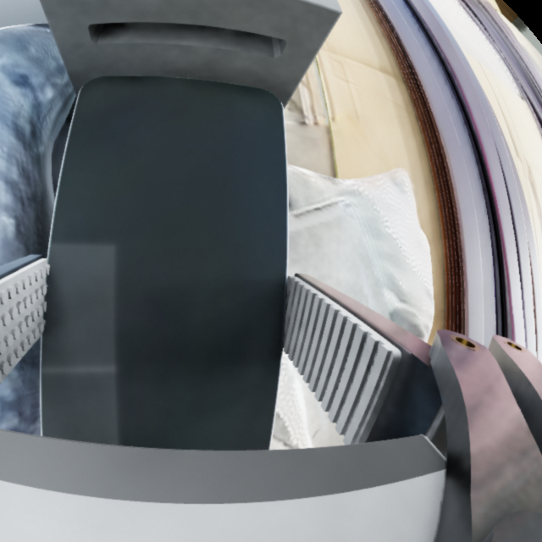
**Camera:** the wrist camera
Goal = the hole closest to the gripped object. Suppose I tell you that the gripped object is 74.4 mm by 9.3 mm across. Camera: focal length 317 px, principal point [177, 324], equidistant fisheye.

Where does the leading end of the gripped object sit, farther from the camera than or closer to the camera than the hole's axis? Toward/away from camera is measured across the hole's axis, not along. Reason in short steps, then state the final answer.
Leading end at [182, 83], hole at [187, 34]
Gap along the axis ≈ 22.8 mm
Pushed straight in, it lands at [186, 46]
Its miss has a component of 12.0 px farther from the camera
Scale that way ≈ 1.7 px/mm
Offset = 12.0 / 1.7 = 7.1 mm
Answer: Farther

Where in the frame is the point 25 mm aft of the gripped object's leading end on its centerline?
[178, 134]

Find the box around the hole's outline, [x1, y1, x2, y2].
[87, 24, 287, 59]

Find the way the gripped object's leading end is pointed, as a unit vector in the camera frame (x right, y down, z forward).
[0.07, -1.00, -0.02]

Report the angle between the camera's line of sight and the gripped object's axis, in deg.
48

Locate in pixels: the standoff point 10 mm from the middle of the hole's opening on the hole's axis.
[185, 49]

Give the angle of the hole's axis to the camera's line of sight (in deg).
39
